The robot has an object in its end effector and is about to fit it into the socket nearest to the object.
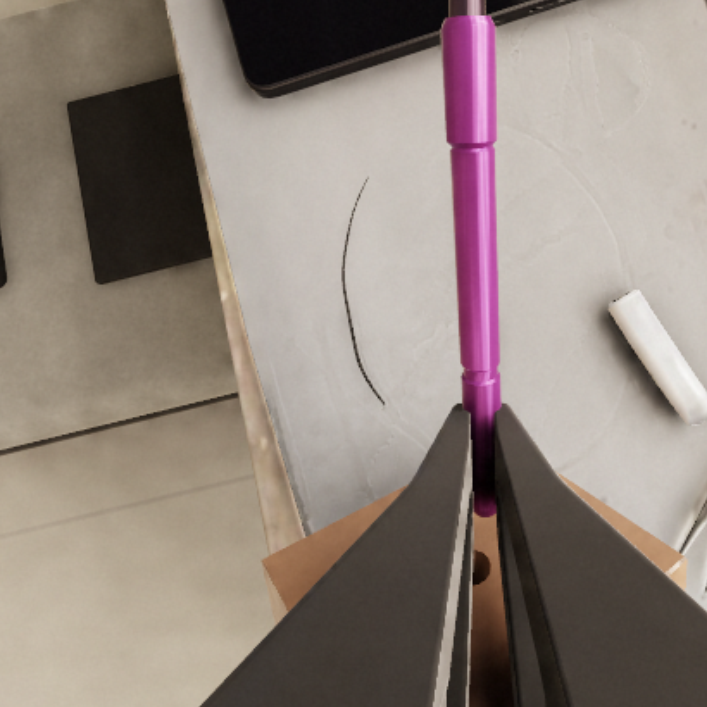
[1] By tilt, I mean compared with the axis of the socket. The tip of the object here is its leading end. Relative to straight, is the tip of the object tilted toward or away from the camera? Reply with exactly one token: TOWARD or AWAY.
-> AWAY
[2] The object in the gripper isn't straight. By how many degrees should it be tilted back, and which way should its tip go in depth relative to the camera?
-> 2°, tip toward the camera
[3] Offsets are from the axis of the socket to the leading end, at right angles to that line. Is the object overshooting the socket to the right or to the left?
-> right
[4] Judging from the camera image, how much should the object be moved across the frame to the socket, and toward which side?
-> 4.5 mm toward the left
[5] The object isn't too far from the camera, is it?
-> Yes, it is.
